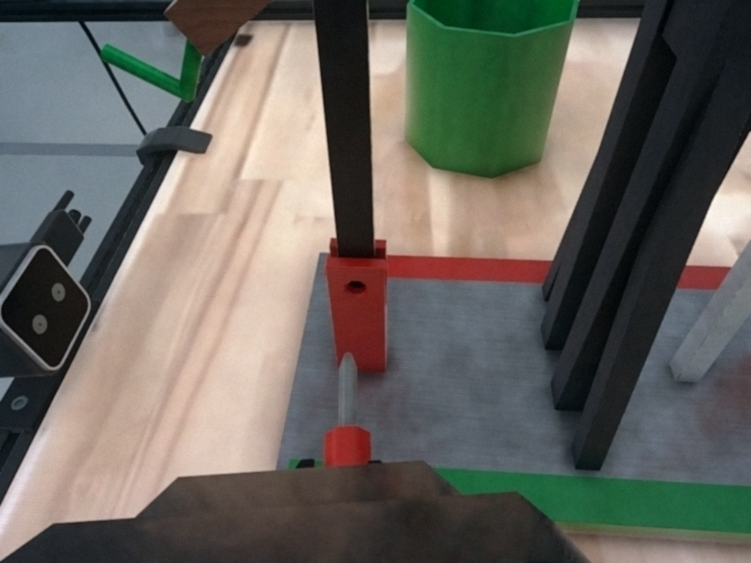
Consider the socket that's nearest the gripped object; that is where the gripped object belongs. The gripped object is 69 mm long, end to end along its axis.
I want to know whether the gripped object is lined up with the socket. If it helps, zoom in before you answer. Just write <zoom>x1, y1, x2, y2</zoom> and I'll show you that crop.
<zoom>230, 250, 470, 490</zoom>
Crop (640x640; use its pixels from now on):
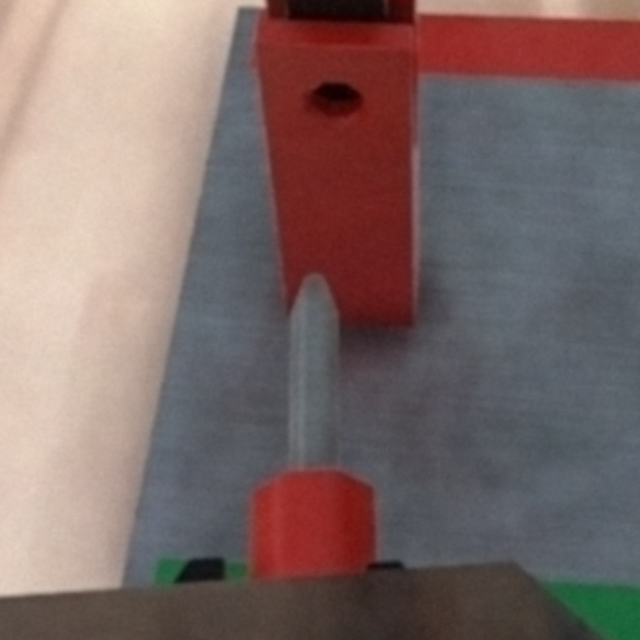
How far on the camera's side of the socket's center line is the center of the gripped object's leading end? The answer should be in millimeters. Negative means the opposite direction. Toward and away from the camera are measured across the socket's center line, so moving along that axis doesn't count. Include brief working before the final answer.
Leading end at (314, 278), socket at (335, 104)
Gap along the axis ≈ 28.3 mm
Pushed straight in, it lands at (334, 118)
Its miss has a component of 14.5 px further from the camera
Scale that way ≈ 4.56 px/mm
Offset = 14.5 / 4.56 = 3.2 mm
Final answer: -3.2
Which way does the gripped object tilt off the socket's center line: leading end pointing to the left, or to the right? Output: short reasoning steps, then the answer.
Leading end at (314, 278)
30 mm back along its center line: (314, 477)
If it were straight, that would be at (288, 485)
The difference has a component of 25.2 px to the right
At about 8.46 px/mm, that's 25.2 / 8.46 = 3.0 mm
Its tail end leans asin(3.0 / 30) = 6° that way, so its leading end points to the left
Final answer: left
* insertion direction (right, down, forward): [0.07, -0.73, 0.68]
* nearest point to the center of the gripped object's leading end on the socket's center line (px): (315, 264)
